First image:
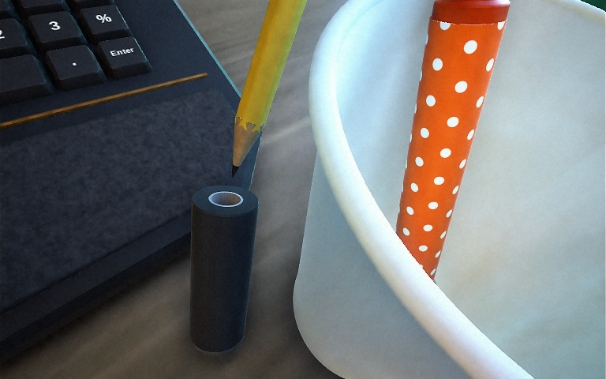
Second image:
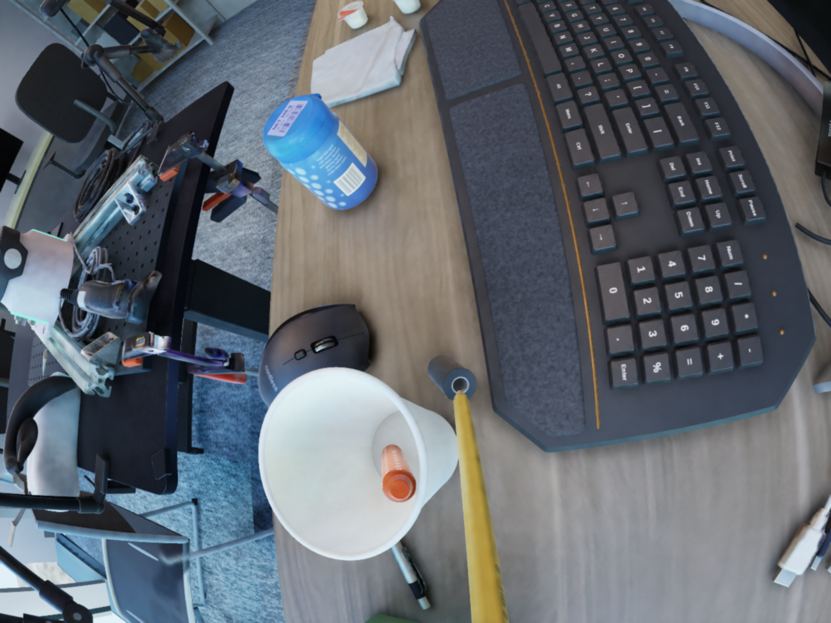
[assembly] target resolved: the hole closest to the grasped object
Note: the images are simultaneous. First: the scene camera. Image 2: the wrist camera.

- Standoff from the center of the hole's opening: 8 mm
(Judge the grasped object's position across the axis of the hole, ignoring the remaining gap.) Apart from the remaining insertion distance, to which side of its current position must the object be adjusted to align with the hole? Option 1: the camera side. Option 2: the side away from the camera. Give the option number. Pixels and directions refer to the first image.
2
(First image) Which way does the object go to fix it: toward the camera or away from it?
Away from the camera, 2 mm.
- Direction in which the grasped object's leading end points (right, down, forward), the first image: [-0.36, 0.82, 0.45]
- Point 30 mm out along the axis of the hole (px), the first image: (233, 92)
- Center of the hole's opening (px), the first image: (226, 198)
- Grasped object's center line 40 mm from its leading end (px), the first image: (280, 24)
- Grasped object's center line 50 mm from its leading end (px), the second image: (465, 432)
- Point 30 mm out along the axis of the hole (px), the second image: (475, 398)
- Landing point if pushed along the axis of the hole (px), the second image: (455, 385)
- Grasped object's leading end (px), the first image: (232, 176)
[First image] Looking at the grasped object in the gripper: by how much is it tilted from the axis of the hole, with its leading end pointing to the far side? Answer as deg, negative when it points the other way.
6
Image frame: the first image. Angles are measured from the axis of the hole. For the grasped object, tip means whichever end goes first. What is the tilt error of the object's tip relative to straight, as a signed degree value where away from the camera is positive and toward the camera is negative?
+6°
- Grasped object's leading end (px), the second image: (459, 389)
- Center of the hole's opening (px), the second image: (460, 385)
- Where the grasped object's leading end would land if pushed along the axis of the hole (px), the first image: (230, 202)
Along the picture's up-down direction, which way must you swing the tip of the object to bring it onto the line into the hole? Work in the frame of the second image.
Downward
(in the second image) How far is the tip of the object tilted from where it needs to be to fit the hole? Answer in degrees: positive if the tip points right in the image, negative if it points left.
+11°
